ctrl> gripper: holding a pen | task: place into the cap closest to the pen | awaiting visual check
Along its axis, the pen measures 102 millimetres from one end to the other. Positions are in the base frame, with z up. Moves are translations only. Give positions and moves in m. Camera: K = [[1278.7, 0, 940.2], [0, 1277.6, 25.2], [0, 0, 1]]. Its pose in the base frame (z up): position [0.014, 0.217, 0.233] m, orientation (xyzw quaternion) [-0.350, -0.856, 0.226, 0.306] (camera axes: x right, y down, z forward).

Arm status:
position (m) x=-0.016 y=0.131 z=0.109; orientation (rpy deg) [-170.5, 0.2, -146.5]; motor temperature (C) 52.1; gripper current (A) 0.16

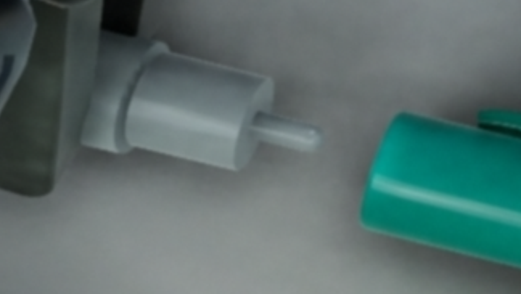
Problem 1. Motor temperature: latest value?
52.1 C
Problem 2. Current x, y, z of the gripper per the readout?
x=-0.016 y=0.131 z=0.109
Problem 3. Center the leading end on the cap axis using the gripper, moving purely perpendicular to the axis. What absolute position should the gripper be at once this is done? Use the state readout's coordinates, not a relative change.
x=-0.016 y=0.131 z=0.107
